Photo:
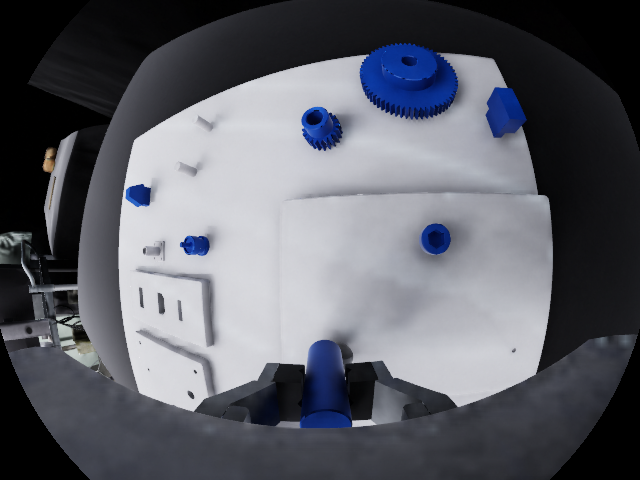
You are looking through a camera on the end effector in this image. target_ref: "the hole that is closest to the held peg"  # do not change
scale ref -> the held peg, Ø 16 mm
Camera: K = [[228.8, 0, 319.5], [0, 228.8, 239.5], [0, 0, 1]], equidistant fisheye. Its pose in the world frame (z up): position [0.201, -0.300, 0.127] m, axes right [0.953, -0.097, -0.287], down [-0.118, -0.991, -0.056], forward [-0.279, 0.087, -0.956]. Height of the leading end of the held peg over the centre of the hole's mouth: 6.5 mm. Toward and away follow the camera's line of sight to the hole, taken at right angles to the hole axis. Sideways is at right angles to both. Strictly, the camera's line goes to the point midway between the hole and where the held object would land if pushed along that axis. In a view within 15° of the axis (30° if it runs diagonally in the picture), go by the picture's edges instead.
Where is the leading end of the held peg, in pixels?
(324, 353)
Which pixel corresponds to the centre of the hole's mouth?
(336, 356)
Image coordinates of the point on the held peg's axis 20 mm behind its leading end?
(325, 376)
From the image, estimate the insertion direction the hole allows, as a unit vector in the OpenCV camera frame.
[0.29, 0.06, 0.96]
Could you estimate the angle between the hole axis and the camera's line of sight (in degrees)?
28
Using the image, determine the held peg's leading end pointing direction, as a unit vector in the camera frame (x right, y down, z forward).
[0.01, -0.02, 1.00]
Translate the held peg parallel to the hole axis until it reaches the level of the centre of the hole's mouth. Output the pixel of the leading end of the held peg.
(328, 348)
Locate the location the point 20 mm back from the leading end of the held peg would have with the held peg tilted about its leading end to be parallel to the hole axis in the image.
(311, 372)
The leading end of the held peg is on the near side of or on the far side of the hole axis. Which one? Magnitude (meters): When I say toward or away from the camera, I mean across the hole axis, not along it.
0.0016 m to the near side
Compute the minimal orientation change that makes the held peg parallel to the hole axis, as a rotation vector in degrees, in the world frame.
[-6, -16, 0]
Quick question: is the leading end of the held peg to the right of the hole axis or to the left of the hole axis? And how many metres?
0.0061 m left
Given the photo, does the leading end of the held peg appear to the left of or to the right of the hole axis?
left
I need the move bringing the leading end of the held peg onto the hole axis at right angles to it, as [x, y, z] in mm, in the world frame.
[4.3, -4.6, 0.0]
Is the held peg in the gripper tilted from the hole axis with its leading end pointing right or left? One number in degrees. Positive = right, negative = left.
-17
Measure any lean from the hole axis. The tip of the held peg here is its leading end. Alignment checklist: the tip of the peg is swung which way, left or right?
left
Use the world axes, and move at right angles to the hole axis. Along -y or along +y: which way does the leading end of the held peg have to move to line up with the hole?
-y
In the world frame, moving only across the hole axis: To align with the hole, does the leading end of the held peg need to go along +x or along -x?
+x
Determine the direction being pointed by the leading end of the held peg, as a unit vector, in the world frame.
[-0.27, 0.11, -0.96]
